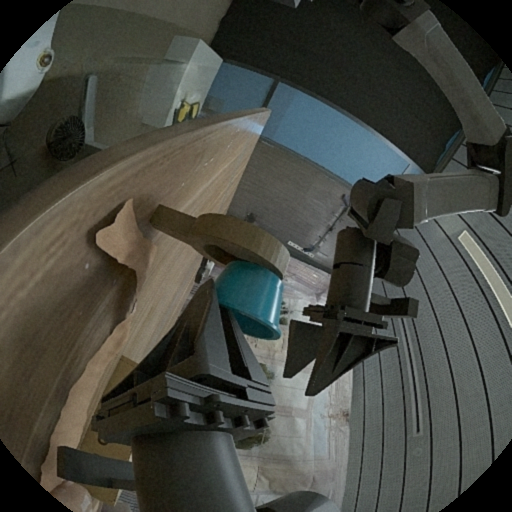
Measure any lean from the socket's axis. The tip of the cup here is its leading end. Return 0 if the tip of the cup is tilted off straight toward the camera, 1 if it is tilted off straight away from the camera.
1
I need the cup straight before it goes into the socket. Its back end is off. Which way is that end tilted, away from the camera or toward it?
Toward the camera.
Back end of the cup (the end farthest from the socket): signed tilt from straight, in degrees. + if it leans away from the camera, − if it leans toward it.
-13°
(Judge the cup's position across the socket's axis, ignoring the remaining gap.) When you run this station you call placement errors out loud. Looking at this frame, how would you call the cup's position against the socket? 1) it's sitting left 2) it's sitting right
2
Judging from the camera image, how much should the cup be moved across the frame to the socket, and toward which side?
23.1 mm toward the left
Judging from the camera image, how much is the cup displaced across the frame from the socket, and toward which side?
23.1 mm toward the right
